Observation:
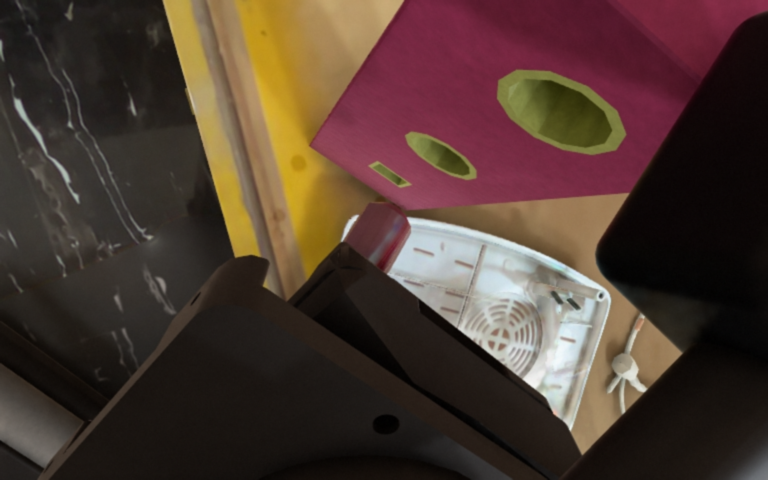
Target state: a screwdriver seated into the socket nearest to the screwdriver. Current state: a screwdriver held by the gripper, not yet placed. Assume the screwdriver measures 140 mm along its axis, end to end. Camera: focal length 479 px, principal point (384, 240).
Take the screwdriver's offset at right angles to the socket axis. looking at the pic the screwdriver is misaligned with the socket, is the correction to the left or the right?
to the right
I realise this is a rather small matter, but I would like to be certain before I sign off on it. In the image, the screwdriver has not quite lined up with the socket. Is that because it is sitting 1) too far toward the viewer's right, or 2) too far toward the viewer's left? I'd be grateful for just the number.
2
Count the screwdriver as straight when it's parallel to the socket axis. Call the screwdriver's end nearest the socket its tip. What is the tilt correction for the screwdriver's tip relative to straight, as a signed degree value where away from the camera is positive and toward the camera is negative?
-16°
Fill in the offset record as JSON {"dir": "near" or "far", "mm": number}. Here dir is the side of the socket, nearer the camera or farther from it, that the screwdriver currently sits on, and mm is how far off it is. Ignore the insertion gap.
{"dir": "far", "mm": 5.7}
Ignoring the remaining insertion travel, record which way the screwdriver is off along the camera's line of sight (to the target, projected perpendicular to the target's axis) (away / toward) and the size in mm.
Away, 5.7 mm
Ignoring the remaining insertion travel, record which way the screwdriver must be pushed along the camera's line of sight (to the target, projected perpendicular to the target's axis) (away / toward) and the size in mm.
Toward, 5.7 mm
